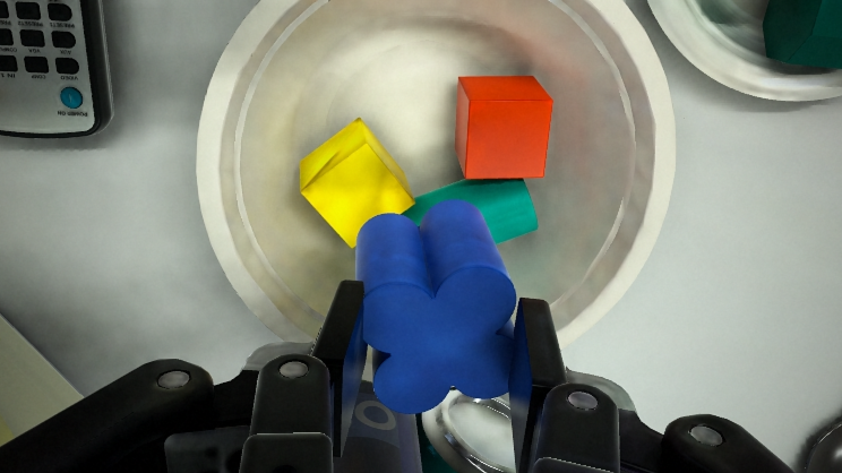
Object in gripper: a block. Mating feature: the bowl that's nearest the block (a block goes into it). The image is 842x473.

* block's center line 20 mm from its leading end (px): (433, 299)
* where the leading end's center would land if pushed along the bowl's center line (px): (417, 222)
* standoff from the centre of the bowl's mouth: 34.2 mm
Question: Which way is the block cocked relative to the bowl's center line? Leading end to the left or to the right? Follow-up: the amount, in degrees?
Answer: 1.1 degrees right
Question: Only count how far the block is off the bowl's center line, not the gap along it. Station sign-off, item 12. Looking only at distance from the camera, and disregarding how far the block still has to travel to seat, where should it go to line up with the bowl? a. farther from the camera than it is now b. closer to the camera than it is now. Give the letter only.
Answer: b
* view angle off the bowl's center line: 18.3 degrees
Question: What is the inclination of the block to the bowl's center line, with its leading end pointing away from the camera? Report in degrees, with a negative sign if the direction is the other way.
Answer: -2.4
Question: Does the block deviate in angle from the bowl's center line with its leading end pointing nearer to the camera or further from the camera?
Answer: nearer
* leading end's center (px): (426, 264)
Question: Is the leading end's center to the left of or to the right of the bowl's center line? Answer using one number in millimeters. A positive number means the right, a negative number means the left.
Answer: -10.7
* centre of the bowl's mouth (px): (440, 185)
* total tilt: 2.7 degrees
